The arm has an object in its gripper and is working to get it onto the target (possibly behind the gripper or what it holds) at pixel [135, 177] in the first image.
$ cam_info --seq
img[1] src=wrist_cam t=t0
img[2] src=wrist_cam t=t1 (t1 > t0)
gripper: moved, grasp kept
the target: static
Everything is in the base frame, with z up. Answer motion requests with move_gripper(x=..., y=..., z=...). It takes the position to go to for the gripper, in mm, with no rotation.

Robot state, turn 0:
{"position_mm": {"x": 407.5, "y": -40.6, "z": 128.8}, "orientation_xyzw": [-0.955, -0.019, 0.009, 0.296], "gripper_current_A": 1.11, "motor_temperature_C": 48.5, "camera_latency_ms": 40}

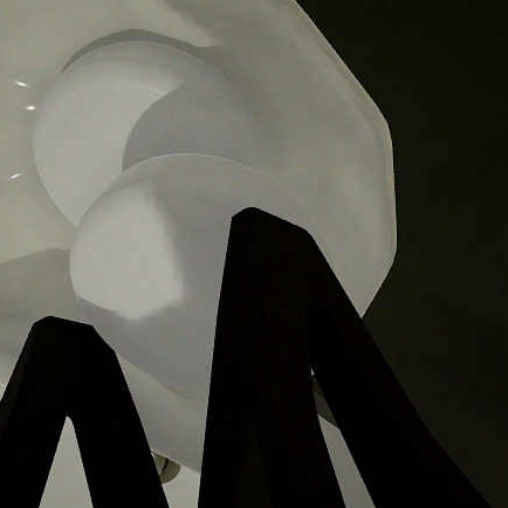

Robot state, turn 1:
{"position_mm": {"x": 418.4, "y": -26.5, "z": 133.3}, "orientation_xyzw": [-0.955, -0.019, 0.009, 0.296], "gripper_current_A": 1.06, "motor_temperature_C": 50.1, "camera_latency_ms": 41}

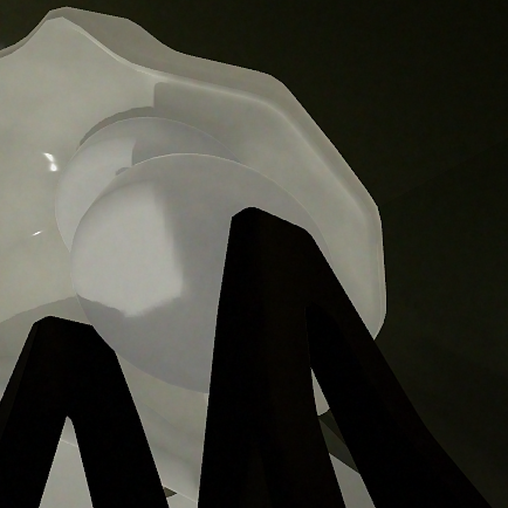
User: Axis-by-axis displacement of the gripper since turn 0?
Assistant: {"x": 10.9, "y": 14.1, "z": 4.5}
